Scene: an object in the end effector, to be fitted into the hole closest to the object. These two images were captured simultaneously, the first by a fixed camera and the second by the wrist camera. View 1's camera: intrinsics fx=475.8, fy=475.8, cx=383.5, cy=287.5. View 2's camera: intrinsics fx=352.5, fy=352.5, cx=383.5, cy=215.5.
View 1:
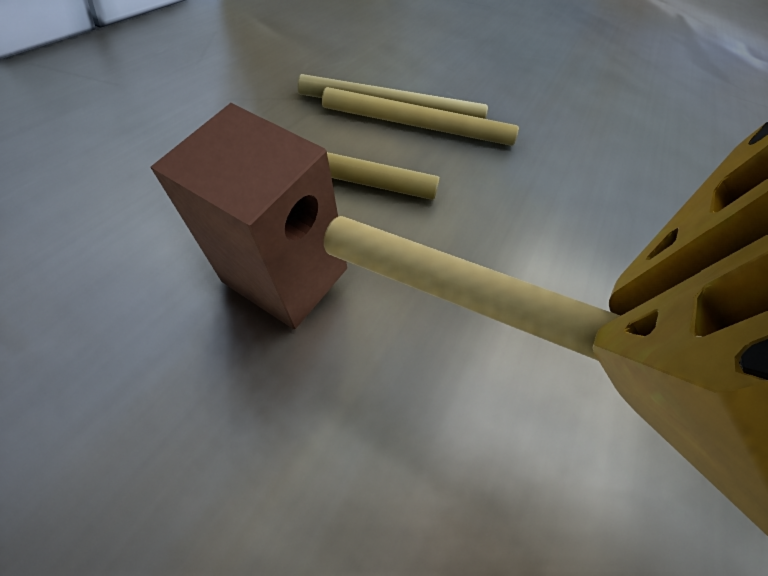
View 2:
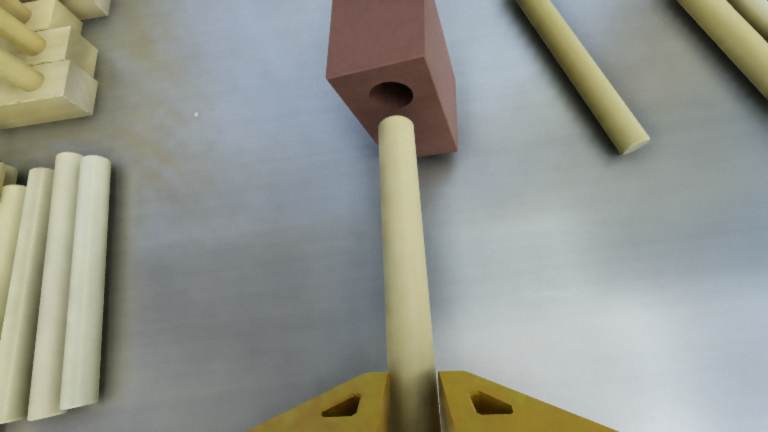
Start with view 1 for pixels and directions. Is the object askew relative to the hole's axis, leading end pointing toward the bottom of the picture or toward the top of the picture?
Down

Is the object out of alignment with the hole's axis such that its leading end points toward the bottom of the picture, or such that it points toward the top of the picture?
Down

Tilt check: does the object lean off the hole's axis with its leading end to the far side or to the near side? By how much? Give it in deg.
Far side, 2°

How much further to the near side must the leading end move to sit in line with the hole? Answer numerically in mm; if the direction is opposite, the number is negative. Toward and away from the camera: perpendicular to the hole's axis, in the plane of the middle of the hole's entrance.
1.5
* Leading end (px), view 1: (333, 234)
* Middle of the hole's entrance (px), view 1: (302, 218)
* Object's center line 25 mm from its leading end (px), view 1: (433, 272)
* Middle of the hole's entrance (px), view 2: (391, 96)
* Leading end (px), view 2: (395, 125)
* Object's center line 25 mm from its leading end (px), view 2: (401, 214)
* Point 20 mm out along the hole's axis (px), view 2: (389, 165)
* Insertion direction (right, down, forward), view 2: [0.03, -0.95, 0.30]
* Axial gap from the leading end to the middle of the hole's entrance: 8.4 mm
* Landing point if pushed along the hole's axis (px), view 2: (396, 98)
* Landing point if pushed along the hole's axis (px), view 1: (305, 218)

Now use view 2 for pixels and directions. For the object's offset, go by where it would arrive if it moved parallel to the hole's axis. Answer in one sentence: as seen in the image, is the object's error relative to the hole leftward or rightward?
Its error is rightward.

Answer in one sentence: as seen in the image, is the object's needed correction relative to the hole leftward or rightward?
Its needed correction is leftward.
